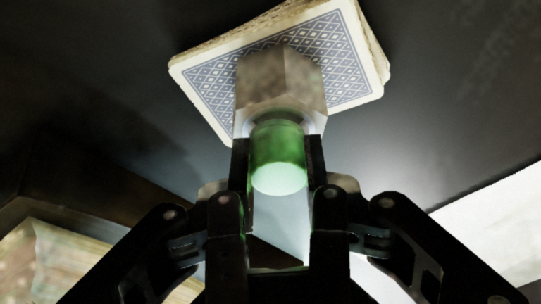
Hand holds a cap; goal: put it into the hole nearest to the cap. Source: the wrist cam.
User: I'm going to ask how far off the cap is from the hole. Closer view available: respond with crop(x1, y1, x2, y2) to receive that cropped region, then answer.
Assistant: crop(230, 80, 340, 190)
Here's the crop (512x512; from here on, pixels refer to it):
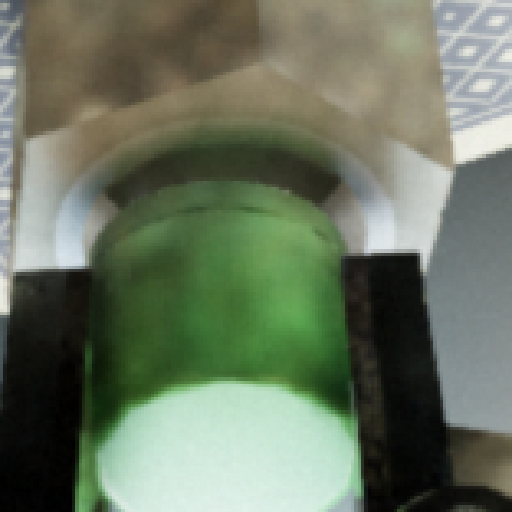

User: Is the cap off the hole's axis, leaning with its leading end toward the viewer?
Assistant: yes

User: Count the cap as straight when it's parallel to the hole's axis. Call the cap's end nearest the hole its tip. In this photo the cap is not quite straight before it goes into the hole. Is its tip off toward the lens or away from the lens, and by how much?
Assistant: Toward the lens, 2°

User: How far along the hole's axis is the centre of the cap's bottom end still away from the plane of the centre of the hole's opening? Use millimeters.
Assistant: 1.3 mm

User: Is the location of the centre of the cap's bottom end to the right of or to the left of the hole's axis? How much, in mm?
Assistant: left, 0.7 mm

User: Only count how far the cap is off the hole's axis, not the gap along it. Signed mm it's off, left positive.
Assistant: 0.7 mm

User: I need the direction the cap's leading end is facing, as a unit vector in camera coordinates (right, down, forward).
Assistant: [-0.02, -0.76, 0.65]

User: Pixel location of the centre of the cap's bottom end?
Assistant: [218, 271]

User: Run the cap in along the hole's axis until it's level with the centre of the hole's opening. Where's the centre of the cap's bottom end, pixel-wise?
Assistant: [217, 261]

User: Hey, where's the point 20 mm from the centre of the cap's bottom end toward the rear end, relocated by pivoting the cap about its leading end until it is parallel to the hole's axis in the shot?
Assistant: [225, 434]

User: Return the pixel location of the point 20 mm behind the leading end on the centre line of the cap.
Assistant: [225, 439]

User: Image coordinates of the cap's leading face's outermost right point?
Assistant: [351, 265]

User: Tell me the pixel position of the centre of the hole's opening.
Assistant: [224, 242]

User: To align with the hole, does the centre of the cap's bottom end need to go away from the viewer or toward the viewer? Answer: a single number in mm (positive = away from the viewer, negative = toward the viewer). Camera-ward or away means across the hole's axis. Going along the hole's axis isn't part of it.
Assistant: -2.4

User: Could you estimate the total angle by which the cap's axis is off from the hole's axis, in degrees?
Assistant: 2°
